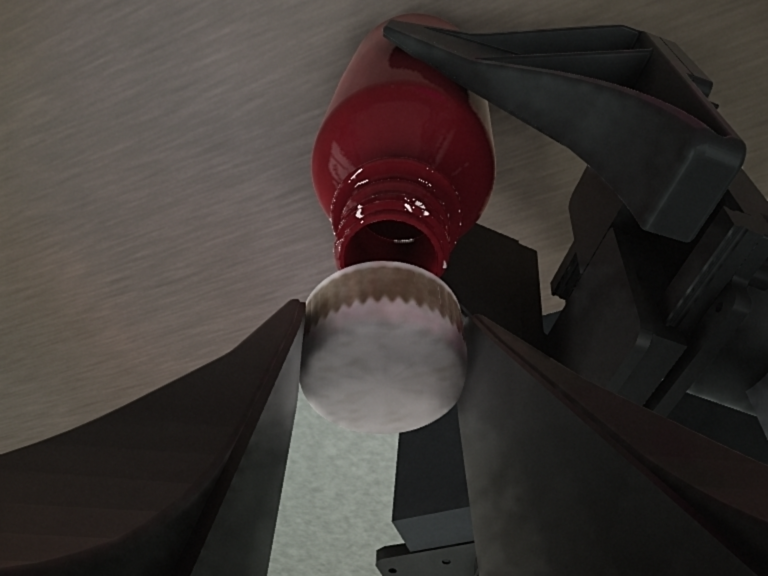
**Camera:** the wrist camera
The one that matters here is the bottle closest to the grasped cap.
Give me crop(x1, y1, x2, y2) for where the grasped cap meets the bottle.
crop(180, 80, 530, 430)
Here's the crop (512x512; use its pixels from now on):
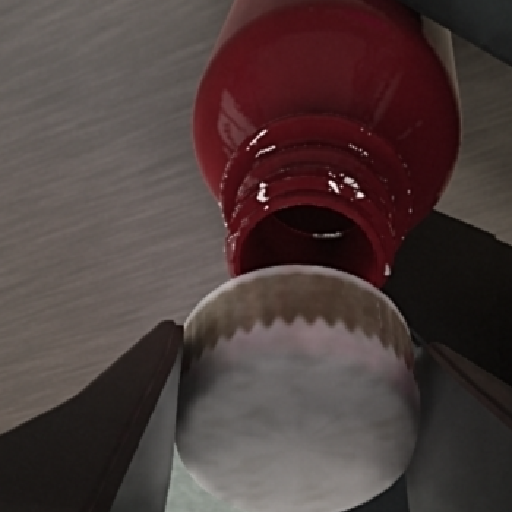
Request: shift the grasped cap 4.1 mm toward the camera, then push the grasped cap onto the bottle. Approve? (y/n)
No. That move goes the wrong way. Tilt the grasped cap's tail end 7° left and 4° toward the camera, pivoting on its leading end. Move the grasped cap 4.1 mm away from the camera. Then push it straight on.
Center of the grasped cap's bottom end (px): x=294, y=357
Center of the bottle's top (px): x=308, y=265
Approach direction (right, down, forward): [0.08, -0.56, 0.82]
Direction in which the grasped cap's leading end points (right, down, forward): [-0.03, -0.63, 0.78]
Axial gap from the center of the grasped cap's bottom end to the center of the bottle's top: 29.0 mm
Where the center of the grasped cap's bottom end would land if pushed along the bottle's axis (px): x=310, y=242
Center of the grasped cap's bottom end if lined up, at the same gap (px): x=292, y=381
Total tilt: 8°
